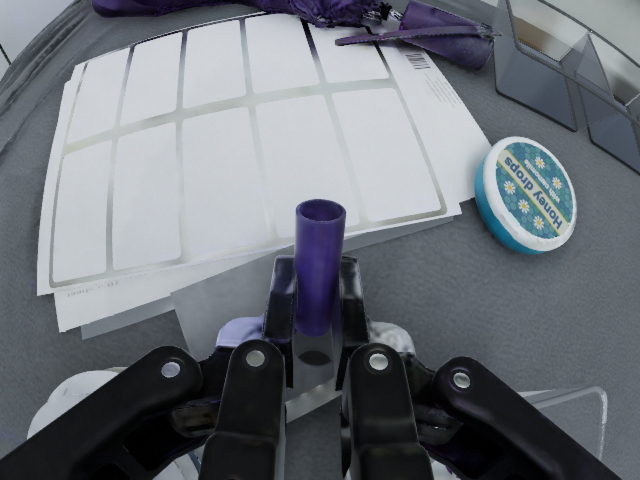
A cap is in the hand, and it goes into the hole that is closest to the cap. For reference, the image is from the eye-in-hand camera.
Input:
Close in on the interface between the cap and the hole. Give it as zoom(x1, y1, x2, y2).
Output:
zoom(210, 180, 480, 450)
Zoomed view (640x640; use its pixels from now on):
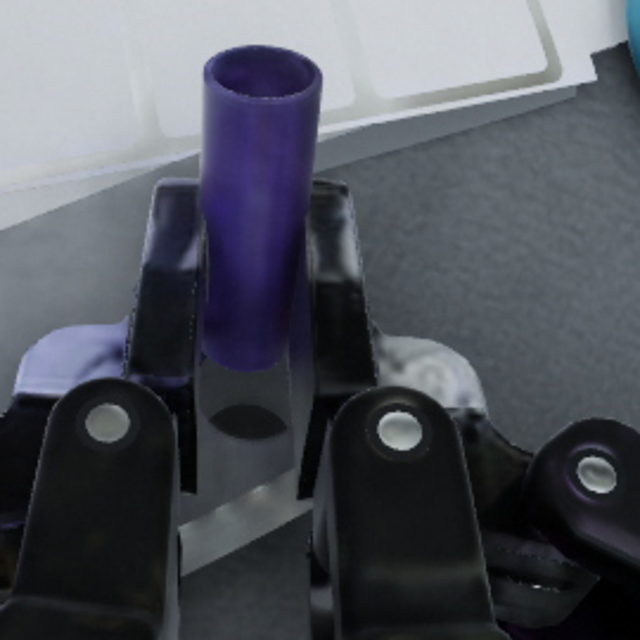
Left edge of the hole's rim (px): (195, 381)
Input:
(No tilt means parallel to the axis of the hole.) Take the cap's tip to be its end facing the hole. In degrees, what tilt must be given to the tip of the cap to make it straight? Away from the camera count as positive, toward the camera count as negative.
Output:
+14°
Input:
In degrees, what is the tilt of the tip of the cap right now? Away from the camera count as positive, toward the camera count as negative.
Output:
-14°
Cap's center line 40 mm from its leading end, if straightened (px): (258, 165)
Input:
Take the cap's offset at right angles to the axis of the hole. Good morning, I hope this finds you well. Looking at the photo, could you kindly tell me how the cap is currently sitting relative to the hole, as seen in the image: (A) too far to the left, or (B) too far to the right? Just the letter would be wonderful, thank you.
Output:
A
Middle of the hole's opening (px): (252, 387)
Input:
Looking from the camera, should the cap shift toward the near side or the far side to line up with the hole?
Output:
Near side
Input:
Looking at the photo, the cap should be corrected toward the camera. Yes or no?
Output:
Yes
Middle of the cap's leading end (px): (245, 336)
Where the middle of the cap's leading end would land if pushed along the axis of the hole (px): (244, 345)
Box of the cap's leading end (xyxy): [197, 302, 293, 373]
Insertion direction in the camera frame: [-0.05, 0.67, 0.74]
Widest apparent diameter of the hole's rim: 114 px
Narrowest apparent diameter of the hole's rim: 102 px
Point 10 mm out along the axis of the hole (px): (255, 358)
